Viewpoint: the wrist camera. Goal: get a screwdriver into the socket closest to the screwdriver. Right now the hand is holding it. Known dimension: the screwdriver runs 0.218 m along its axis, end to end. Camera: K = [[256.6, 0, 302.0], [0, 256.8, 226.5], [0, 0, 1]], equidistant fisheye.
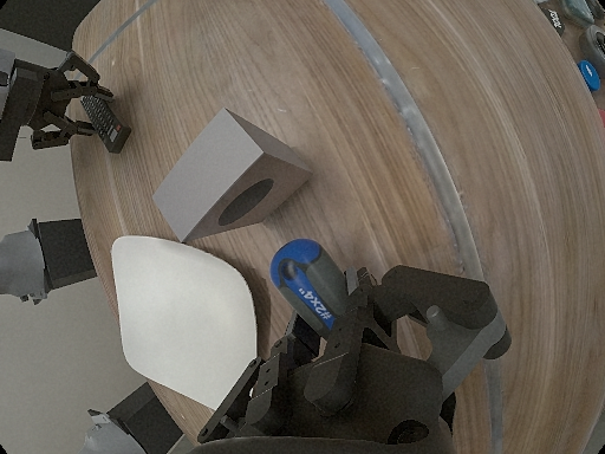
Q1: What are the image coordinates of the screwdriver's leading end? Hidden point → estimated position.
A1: [282, 246]

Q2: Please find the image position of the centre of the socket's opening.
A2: [246, 203]

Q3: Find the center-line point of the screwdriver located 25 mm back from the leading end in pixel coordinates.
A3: [308, 278]

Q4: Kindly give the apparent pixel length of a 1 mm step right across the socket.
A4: 1.6

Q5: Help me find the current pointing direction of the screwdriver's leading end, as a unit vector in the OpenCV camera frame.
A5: [-0.62, -0.77, 0.11]

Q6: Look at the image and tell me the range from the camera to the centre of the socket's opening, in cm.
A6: 15.9 cm

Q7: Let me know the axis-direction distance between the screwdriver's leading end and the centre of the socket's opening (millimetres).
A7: 35

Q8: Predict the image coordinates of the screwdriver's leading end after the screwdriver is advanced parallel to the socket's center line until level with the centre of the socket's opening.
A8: [247, 203]

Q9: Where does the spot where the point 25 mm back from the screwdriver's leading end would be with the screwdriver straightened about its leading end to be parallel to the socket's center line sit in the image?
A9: [309, 278]

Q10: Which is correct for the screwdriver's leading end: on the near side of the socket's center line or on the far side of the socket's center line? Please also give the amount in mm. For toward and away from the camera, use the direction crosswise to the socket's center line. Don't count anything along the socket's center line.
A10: Unclear from this view: probably between 0 mm and 11 mm to the far side. A closer look or another angle would help.

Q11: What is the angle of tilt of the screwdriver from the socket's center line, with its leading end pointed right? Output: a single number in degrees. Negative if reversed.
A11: 1

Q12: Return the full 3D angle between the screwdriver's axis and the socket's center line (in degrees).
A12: 2
